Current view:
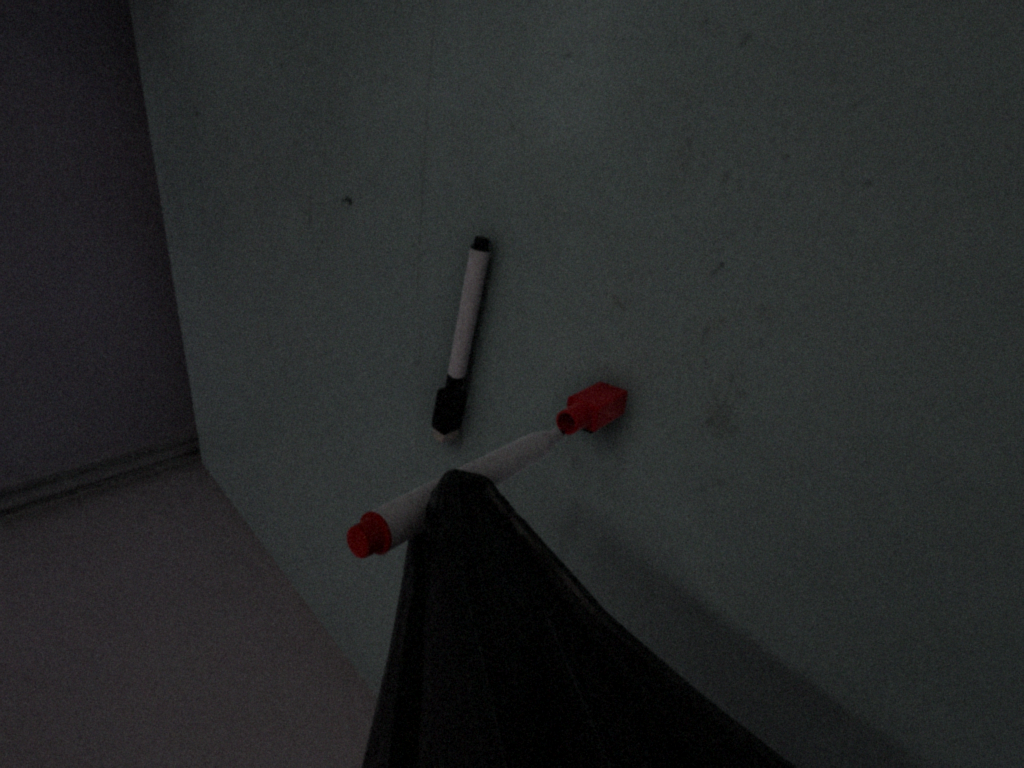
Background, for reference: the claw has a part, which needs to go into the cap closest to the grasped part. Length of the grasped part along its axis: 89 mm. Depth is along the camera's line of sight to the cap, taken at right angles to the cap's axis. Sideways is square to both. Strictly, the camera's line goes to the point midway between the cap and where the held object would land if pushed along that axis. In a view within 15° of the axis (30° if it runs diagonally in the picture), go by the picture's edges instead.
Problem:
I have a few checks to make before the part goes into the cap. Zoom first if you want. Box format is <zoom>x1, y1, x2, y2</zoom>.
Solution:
<zoom>470, 380, 580, 490</zoom>
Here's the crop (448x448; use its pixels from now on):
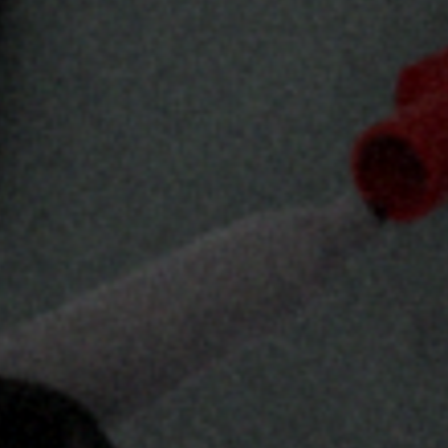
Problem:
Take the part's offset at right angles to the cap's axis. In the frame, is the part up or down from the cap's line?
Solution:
It's down from the line in the frame.
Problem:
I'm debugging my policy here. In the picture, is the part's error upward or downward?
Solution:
Downward
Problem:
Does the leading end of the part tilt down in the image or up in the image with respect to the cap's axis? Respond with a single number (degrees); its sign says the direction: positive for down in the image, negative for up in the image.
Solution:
1
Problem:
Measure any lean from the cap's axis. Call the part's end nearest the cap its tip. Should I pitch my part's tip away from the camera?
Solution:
No.
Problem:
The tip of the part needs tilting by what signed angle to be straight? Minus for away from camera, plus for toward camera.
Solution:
+9°
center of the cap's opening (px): [392, 174]
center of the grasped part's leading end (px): [381, 209]
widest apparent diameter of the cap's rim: 84 px
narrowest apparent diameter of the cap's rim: 64 px
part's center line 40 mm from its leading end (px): [116, 352]
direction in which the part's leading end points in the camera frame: [0.55, -0.17, 0.82]
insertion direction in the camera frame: [0.65, -0.25, 0.72]
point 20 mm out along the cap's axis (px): [253, 252]
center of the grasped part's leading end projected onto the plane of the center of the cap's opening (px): [400, 198]
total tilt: 9°
